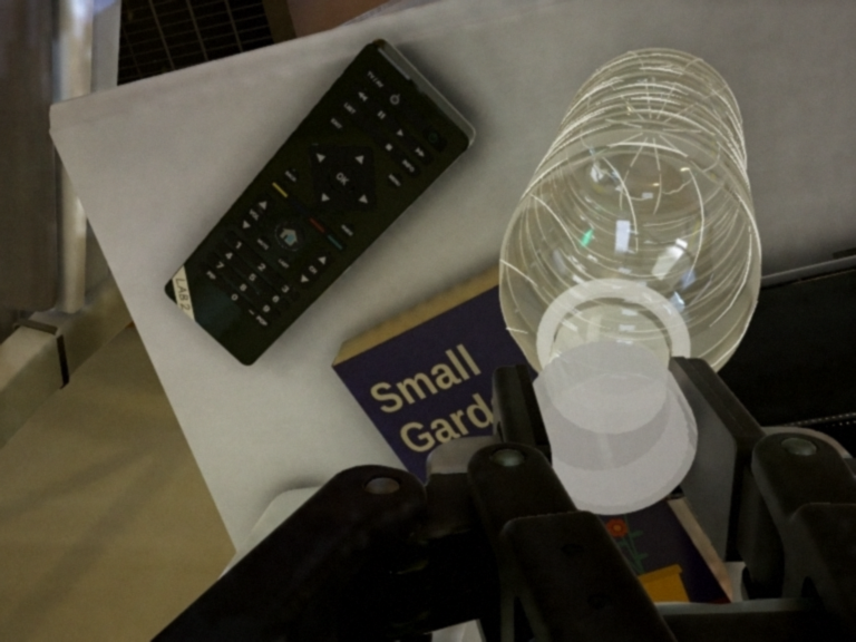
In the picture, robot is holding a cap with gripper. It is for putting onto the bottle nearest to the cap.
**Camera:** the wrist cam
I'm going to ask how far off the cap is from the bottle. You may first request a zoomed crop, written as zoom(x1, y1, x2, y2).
zoom(470, 240, 760, 530)
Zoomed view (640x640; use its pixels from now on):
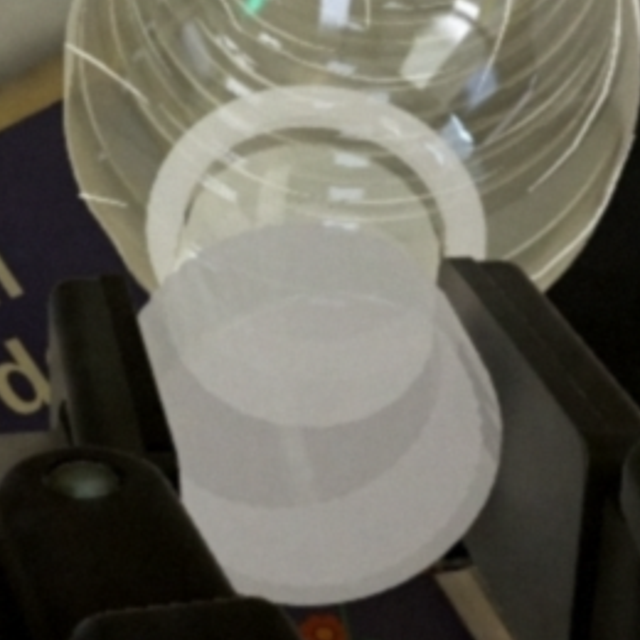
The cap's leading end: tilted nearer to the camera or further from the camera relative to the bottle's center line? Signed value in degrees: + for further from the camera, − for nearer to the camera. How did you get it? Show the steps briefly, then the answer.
Leading end at (290, 378)
10 mm back along its center line: (313, 435)
If it were straight, that would be at (278, 445)
The difference has a component of 13.6 px nearer to the camera
At about 10.18 px/mm, that's 13.6 / 10.18 = 1.3 mm
Its rear end leans asin(1.3 / 10) = 7° that way, so its leading end points further from the camera
Answer: 7
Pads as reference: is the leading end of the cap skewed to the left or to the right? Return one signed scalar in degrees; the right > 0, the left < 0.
0
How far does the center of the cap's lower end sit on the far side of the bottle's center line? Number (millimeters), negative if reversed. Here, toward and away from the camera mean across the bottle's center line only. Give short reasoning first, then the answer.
Leading end at (290, 378), bottle at (297, 317)
Gap along the axis ≈ 10.6 mm
Pushed straight on, it lands at (302, 313)
Its miss has a component of 4.6 px nearer to the camera
Scale that way ≈ 9.46 px/mm
Offset = 4.6 / 9.46 = 0.5 mm
Answer: -0.5
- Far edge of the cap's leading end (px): (269, 526)
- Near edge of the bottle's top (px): (319, 201)
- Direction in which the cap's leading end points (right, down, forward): [0.00, -0.37, 0.93]
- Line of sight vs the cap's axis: 29°
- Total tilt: 17°
